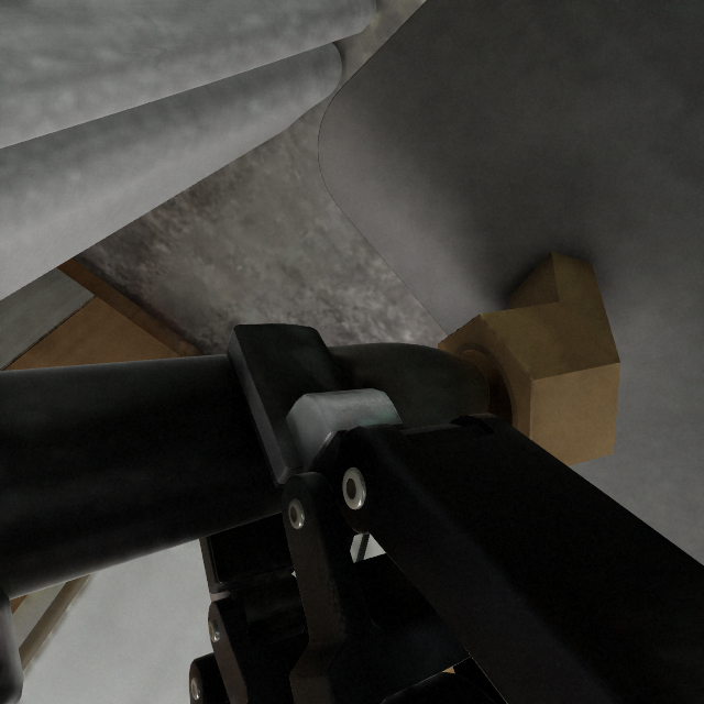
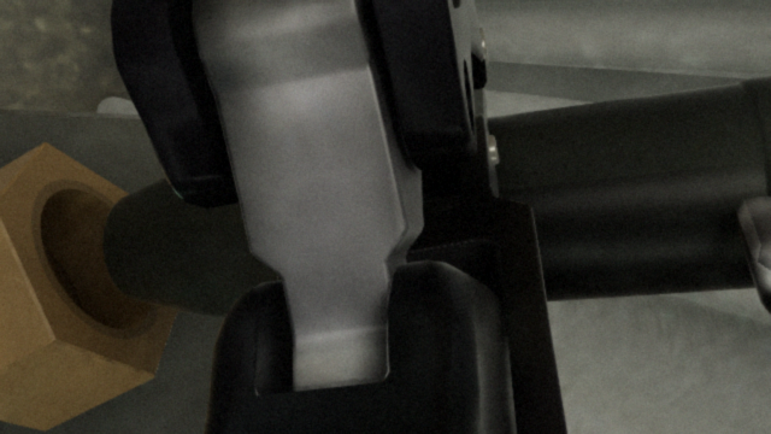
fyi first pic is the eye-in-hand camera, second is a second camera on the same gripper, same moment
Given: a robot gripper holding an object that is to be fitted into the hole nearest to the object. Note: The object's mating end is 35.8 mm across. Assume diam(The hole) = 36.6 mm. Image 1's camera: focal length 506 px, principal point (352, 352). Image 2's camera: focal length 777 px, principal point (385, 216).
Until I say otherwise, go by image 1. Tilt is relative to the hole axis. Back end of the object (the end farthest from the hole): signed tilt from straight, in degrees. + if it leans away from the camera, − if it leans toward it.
-20°

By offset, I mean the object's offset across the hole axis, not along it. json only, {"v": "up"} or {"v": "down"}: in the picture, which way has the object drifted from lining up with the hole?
{"v": "up"}

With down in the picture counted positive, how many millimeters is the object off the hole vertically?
-4.5 mm

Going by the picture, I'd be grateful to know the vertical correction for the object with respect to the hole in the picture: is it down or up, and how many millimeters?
Down, 4.5 mm
